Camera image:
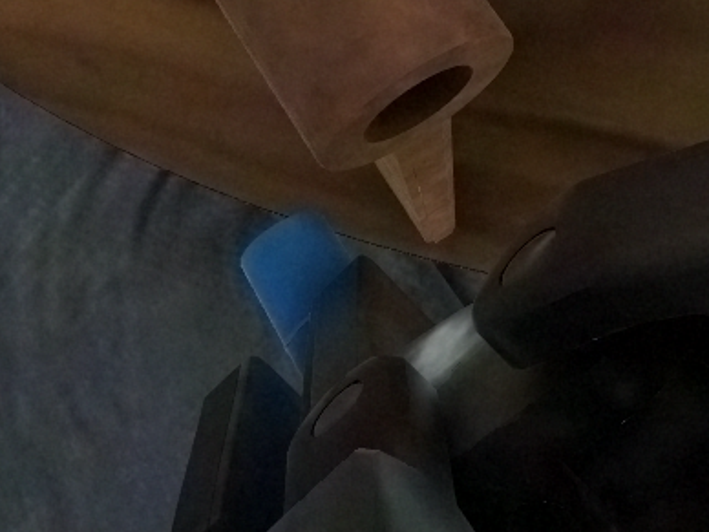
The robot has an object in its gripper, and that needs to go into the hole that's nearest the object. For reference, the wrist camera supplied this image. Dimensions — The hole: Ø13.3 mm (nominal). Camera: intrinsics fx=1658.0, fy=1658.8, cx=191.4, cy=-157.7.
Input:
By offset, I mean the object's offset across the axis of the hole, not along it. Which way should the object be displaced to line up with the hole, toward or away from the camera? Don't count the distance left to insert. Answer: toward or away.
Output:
toward
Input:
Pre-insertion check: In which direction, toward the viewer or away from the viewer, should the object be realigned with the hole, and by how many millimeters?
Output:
Toward the viewer, 8 mm
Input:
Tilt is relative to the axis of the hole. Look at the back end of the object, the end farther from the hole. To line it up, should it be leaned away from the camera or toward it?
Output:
Away
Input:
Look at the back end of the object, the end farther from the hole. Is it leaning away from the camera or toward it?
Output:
Toward it
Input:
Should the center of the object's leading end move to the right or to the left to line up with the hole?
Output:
Right
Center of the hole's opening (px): (418, 104)
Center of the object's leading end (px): (281, 239)
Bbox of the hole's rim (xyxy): [363, 65, 472, 142]
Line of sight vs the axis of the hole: 75°
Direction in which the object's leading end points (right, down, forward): [-0.47, -0.69, 0.55]
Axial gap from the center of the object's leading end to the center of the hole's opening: 2 mm
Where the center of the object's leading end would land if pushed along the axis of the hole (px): (272, 223)
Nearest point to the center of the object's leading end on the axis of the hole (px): (429, 120)
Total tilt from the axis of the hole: 6°
